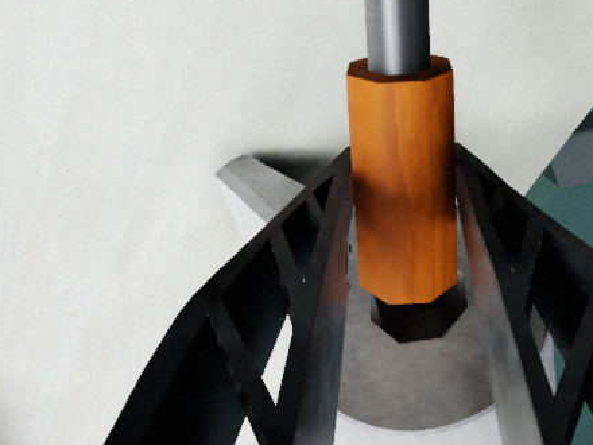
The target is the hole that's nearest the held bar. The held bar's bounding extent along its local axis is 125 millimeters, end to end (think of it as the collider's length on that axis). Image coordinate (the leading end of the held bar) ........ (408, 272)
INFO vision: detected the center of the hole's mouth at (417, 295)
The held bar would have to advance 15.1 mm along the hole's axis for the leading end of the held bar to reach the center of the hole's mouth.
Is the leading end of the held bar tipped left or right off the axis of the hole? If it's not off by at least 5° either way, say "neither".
left
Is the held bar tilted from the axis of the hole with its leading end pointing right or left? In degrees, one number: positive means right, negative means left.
-10
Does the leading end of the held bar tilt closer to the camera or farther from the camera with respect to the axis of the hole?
closer
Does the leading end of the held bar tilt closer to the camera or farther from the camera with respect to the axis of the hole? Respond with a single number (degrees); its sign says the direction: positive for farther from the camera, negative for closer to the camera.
-14
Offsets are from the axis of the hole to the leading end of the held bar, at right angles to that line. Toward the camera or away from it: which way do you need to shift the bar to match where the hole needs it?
Away
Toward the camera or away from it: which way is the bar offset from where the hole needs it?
Toward
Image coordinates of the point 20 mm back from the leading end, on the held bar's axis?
(403, 170)
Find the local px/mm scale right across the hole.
5.0
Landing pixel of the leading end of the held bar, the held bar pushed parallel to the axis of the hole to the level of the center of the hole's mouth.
(421, 324)
